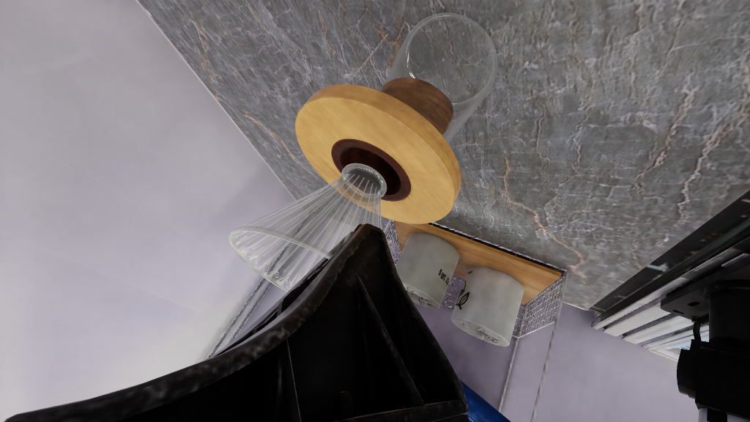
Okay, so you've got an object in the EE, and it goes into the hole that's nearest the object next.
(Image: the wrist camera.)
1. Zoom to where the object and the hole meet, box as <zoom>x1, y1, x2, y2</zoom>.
<zoom>270, 100, 450, 280</zoom>
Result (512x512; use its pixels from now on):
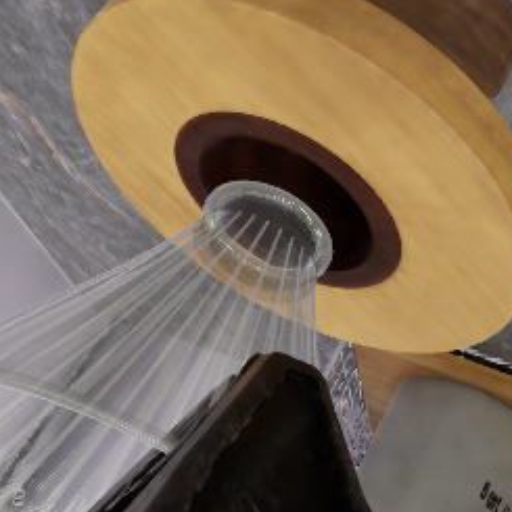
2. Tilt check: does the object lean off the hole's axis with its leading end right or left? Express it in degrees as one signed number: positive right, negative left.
-3
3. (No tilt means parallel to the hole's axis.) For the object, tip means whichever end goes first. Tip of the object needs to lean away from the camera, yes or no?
No
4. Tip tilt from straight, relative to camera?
9° away from the camera.
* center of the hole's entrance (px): (283, 209)
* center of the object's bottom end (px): (269, 230)
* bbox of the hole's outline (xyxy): [200, 137, 370, 270]
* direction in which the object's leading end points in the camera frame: [0.36, -0.76, 0.54]
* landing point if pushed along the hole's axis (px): (279, 214)
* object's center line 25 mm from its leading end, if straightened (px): (217, 310)
